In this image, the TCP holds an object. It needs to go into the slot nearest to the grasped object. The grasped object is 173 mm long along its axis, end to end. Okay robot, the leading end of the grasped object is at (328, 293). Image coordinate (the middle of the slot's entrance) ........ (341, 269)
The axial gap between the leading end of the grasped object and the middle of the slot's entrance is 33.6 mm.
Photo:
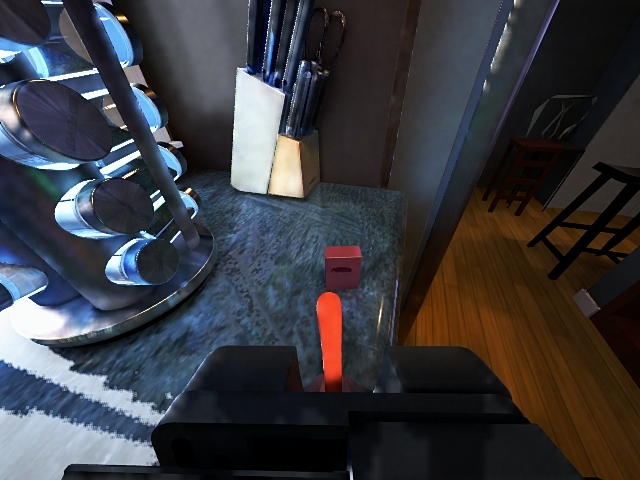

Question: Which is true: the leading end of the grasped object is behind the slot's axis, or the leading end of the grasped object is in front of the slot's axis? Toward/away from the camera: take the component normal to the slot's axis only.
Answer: In front

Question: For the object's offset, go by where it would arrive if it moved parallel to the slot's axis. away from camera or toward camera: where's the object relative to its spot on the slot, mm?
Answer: toward camera, 4 mm

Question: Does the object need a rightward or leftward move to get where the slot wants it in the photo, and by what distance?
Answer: Rightward, 15 mm

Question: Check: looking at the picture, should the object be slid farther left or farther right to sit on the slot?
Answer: Farther right

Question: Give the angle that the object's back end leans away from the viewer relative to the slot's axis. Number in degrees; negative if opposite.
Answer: 0

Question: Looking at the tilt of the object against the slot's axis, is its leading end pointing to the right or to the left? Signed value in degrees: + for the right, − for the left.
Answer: 0
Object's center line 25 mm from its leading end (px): (330, 317)
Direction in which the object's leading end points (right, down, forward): [-0.02, -0.62, 0.79]
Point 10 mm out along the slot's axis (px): (342, 276)
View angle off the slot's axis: 46°
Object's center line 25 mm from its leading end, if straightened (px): (330, 317)
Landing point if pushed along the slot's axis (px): (327, 268)
